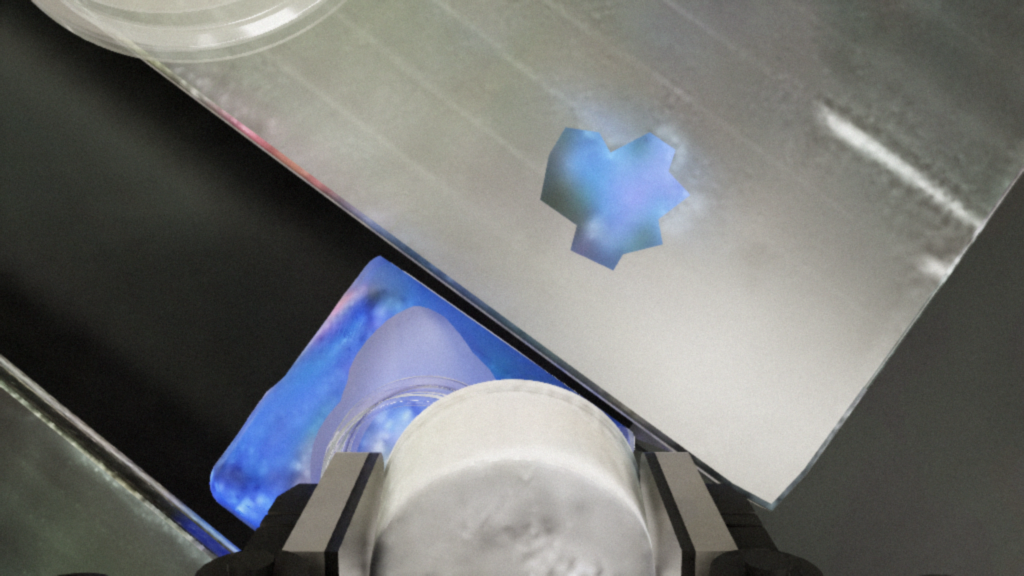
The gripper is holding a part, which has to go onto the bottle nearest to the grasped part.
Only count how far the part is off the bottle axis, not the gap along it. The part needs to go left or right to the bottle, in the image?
Left

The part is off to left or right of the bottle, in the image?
Right

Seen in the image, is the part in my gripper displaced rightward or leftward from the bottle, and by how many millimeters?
Rightward, 17 mm

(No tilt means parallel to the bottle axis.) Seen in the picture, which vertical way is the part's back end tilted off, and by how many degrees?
Down, 24°

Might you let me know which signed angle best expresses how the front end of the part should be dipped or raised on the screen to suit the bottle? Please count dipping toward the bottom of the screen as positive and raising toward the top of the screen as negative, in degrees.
+24°
